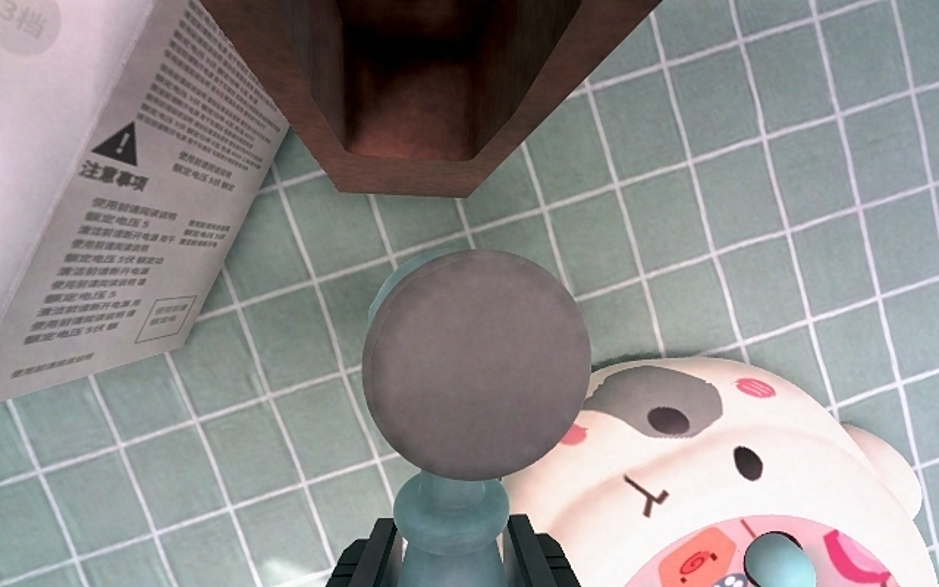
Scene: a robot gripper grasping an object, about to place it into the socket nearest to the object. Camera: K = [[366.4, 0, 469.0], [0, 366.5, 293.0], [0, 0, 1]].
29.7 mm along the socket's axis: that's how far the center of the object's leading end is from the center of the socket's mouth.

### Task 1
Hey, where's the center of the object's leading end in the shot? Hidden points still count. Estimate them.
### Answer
(451, 248)

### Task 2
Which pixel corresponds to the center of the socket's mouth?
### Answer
(417, 104)

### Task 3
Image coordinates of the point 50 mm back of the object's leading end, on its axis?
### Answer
(451, 456)

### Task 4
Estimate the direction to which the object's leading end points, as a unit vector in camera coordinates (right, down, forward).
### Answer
[0.01, -1.00, -0.08]

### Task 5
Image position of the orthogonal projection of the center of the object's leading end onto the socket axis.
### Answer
(418, 246)

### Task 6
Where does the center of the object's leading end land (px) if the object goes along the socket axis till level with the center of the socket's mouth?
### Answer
(451, 116)

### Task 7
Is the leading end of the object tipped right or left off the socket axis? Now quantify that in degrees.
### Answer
left, 0.2°

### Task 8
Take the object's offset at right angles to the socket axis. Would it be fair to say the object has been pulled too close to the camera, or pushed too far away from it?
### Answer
pushed

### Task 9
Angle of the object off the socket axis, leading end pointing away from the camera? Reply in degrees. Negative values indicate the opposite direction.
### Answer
-0.7
